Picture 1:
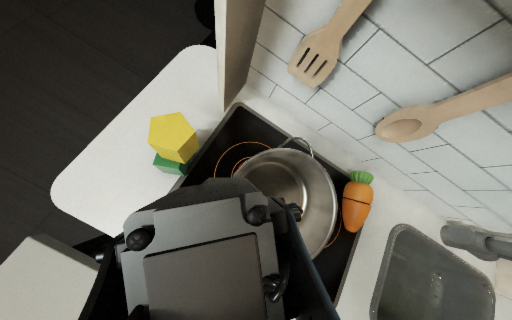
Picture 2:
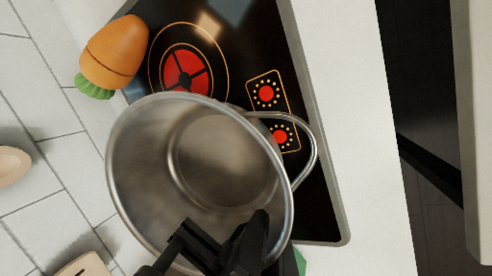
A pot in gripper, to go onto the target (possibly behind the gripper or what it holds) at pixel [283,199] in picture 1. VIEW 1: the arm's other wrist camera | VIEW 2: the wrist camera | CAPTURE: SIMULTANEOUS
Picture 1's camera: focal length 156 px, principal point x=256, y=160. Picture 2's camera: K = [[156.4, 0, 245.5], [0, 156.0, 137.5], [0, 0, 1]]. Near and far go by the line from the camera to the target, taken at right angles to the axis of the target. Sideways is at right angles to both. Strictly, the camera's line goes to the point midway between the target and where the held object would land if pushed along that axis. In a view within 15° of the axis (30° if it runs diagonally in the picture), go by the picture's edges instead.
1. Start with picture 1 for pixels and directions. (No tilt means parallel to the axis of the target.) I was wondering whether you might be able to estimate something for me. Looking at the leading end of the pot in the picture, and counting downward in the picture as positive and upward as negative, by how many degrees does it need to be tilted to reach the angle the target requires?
+9°
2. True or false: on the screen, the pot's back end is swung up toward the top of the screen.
False
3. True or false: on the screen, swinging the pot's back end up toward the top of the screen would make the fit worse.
False
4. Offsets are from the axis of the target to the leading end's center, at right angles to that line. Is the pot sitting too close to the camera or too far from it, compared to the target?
Too close
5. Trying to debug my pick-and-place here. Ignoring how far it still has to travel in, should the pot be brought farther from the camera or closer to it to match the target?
Farther
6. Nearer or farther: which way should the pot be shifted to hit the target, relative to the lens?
Farther
